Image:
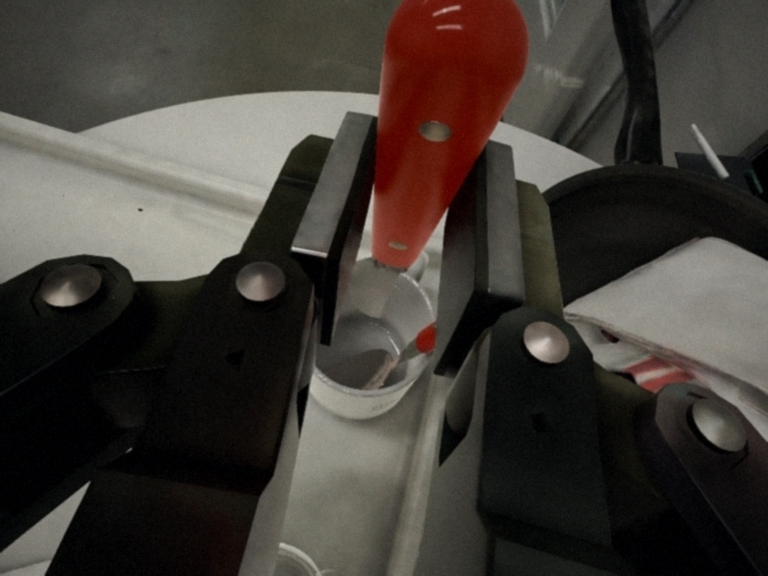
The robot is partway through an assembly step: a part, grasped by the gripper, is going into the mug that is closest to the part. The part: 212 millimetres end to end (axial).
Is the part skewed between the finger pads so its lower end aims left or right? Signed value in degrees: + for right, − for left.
0
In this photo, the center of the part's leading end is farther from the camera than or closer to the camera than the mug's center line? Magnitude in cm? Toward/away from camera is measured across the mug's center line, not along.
Farther, 0.07 cm
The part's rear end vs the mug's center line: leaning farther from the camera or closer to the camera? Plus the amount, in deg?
Closer, 11 degrees
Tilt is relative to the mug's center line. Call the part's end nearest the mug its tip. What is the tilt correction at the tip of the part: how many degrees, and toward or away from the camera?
11° toward the camera
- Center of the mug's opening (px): [367, 323]
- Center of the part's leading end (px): [370, 315]
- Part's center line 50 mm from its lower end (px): [375, 297]
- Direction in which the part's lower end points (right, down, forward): [-0.07, 0.22, 0.97]
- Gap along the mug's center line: 1.28 cm
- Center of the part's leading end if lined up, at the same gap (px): [369, 316]
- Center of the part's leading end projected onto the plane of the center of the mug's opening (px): [368, 322]
